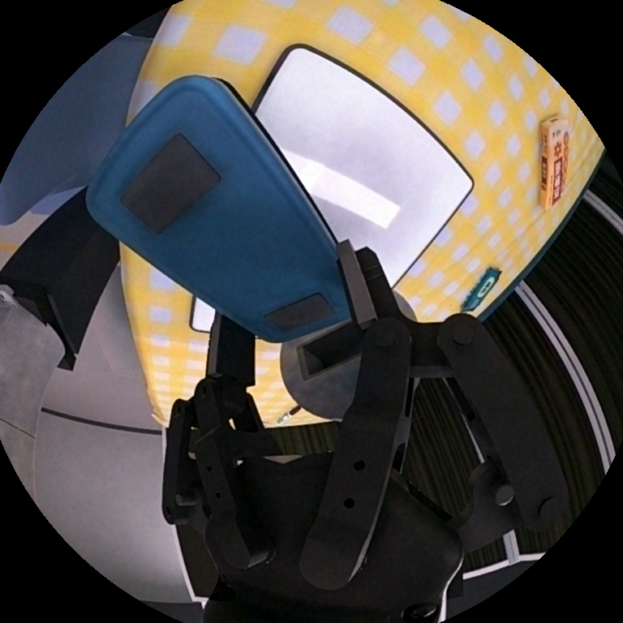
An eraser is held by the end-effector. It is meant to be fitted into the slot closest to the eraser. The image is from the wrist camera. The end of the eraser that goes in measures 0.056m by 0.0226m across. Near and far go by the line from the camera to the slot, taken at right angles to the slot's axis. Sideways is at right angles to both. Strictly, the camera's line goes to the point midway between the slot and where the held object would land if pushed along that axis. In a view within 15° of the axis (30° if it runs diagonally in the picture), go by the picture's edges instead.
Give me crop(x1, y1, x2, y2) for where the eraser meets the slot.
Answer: crop(70, 60, 440, 430)
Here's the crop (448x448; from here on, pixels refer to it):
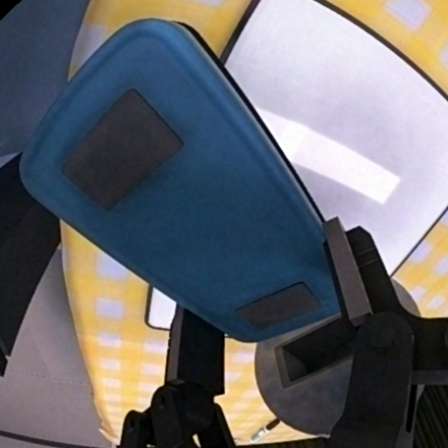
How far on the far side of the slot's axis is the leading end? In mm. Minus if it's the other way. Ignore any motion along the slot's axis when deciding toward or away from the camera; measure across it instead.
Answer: 3.5
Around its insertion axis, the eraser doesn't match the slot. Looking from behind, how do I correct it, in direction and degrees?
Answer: Counter-clockwise by 8°
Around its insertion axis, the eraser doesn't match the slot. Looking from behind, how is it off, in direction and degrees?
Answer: Clockwise by 8°
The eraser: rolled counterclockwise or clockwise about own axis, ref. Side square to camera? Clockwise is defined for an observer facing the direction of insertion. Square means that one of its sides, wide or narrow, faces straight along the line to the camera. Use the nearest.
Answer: Clockwise
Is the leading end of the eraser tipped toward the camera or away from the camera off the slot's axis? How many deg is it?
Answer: Away, 1°
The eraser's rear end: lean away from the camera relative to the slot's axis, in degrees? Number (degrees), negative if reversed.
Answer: -1
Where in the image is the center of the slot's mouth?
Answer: (330, 342)
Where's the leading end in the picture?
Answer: (297, 307)
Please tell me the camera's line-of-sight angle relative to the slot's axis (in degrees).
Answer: 31°
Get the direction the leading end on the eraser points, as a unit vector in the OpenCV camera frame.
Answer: [0.46, 0.46, 0.76]
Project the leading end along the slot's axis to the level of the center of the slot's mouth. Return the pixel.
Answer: (327, 338)
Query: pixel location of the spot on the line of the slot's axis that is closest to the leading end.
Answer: (301, 312)
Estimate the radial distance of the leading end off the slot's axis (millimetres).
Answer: 3.5 mm
